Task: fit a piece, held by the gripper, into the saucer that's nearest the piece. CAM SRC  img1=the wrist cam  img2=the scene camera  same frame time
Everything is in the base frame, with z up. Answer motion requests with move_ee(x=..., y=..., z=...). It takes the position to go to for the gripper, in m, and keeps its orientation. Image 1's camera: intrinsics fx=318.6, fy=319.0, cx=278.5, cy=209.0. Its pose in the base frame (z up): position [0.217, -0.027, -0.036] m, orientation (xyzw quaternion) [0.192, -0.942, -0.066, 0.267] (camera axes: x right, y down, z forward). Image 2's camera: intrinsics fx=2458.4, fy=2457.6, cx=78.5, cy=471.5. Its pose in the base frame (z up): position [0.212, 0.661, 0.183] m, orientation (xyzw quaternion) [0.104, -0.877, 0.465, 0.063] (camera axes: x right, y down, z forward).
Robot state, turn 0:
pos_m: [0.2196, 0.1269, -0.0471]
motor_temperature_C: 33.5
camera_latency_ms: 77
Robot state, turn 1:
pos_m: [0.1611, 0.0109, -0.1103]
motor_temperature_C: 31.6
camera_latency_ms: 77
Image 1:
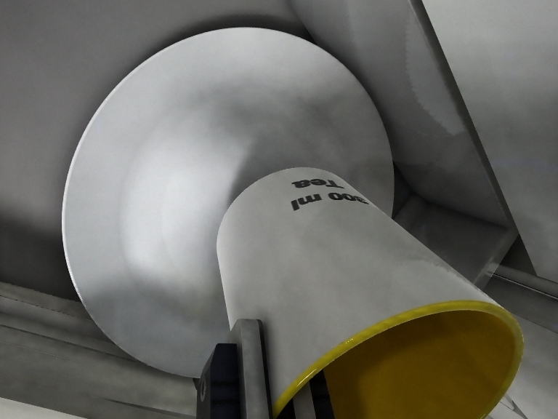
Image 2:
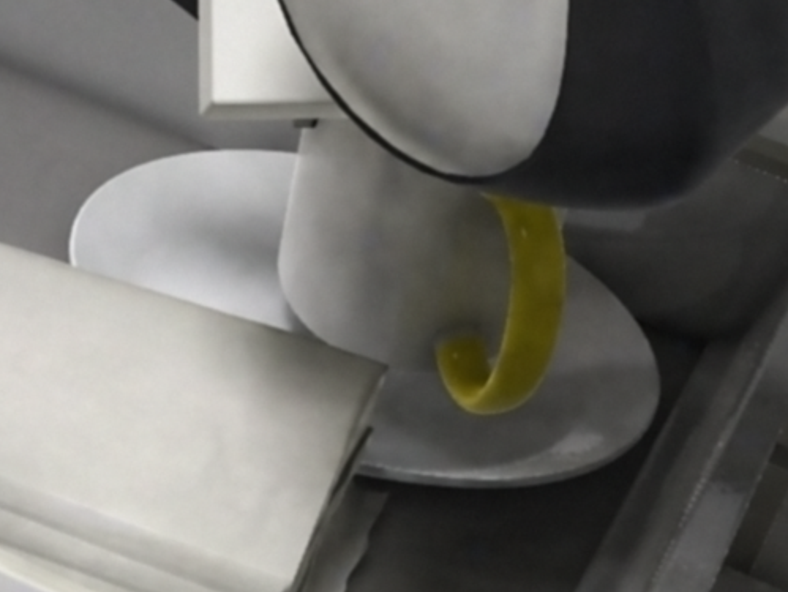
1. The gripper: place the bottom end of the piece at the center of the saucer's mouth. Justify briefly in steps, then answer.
Now at [0.1611, 0.0109, -0.1103]
Move by [0.0090, -0.0033, -0.0120]
x: 0.1611 + 0.0090 = 0.1701
y: 0.0109 - 0.0033 = 0.0076
z: -0.1103 - 0.0120 = -0.1223
Answer: move_ee(x=0.1701, y=0.0076, z=-0.1223)
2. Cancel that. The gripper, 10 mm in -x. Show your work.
Now at [0.1611, 0.0109, -0.1103]
Move by [-0.0100, 0.0000, 0.0000]
x: 0.1611 - 0.0100 = 0.1511
y: 0.0109 + 0.0000 = 0.0109
z: -0.1103 + 0.0000 = -0.1103
Answer: move_ee(x=0.1511, y=0.0109, z=-0.1103)
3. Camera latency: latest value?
77 ms
